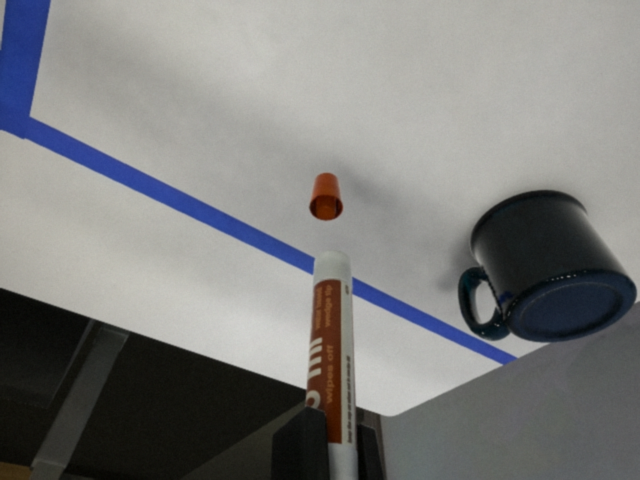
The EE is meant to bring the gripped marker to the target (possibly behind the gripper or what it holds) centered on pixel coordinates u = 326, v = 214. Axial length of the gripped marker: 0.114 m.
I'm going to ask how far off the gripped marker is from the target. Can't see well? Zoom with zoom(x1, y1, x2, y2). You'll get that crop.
zoom(280, 170, 450, 340)
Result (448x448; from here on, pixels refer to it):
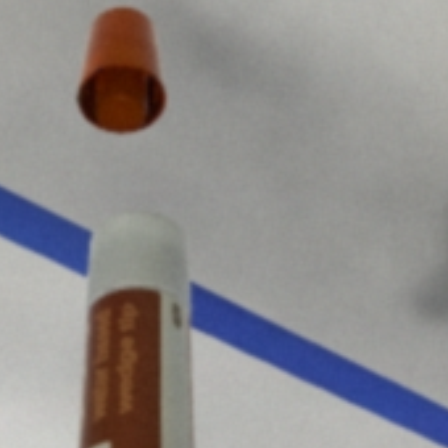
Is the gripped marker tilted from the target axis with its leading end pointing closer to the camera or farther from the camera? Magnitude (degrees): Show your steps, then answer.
If it were straight, the gripped marker would be seen about 47° from end-on
It's seen about 47° from end-on
Its rear end leans 47 - 47 = 0°
Final answer: 0°
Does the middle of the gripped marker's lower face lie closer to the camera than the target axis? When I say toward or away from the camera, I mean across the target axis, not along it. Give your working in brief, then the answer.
Leading end at (139, 244), target at (121, 116)
Gap along the axis ≈ 33.0 mm
Pushed straight on, it lands at (139, 124)
Its miss has a component of 8.2 px farther from the camera
Scale that way ≈ 3.82 px/mm
Offset = 8.2 / 3.82 = 2.1 mm
Final answer: no
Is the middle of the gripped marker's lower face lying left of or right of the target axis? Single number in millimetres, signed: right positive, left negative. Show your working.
Leading end at (139, 244), target at (121, 116)
Gap along the axis ≈ 33.0 mm
Pushed straight on, it lands at (139, 124)
Its miss has a component of 18.2 px right
Scale that way ≈ 4.98 px/mm
Offset = 18.2 / 4.98 = 3.7 mm
Final answer: 3.7
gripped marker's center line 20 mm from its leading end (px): (137, 334)
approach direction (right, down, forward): [0.02, -0.69, 0.72]
